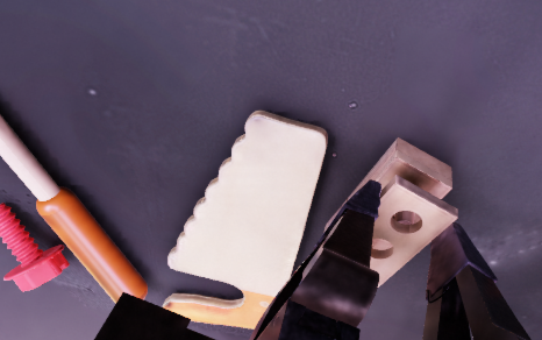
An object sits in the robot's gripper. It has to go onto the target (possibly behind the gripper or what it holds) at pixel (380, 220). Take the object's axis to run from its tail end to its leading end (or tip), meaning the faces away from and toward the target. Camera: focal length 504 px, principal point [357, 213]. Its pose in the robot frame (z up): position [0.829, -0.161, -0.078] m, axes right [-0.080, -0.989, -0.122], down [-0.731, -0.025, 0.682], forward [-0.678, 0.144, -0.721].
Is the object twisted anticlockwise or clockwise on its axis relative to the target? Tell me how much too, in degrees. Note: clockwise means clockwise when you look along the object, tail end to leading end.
Clockwise, 1 degree
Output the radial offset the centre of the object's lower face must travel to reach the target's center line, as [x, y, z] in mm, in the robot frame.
[-9.0, 1.3, 0.0]
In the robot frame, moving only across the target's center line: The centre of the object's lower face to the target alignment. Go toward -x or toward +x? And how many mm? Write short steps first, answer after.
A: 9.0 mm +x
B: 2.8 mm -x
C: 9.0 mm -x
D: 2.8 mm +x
Move to the right ≈ 0.0 mm, along [-0.14, -0.99, 0.00]
Move further from the camera ≈ 9.1 mm, along [-0.99, 0.14, 0.00]
x: 0.0 × -0.14 + 9.1 × -0.99 = -9.0 mm
Answer: C
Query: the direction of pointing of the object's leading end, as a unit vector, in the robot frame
[0.01, -0.01, -1.00]
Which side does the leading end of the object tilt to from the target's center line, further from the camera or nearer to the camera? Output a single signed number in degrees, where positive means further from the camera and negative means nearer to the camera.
-1
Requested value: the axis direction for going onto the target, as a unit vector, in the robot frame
[0.00, 0.00, -1.00]
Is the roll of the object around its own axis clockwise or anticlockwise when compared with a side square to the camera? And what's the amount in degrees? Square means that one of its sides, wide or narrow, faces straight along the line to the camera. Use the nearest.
Clockwise, 28 degrees
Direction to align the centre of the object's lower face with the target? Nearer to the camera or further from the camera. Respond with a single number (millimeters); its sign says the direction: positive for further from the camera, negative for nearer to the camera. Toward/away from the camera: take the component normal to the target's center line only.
9.1
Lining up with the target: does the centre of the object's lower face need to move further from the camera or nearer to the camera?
Further
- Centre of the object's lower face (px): [378, 240]
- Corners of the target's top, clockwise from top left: [396, 155], [453, 188], [368, 271], [318, 247]
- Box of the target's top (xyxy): [318, 155, 453, 271]
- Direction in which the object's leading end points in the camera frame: [0.13, -0.69, 0.71]
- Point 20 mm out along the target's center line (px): [376, 251]
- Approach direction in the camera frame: [0.12, -0.68, 0.72]
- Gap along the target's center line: 21.7 mm
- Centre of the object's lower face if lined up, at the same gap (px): [376, 254]
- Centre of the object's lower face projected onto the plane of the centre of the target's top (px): [382, 205]
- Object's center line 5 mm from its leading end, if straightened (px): [377, 249]
